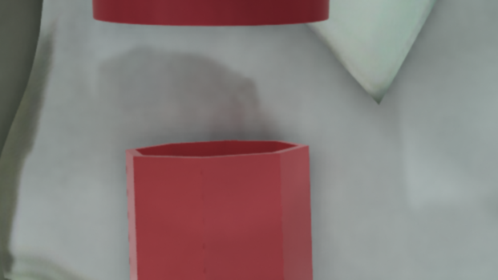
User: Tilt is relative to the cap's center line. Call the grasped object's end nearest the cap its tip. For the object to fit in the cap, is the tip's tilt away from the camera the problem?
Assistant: Yes

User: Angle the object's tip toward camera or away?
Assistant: toward
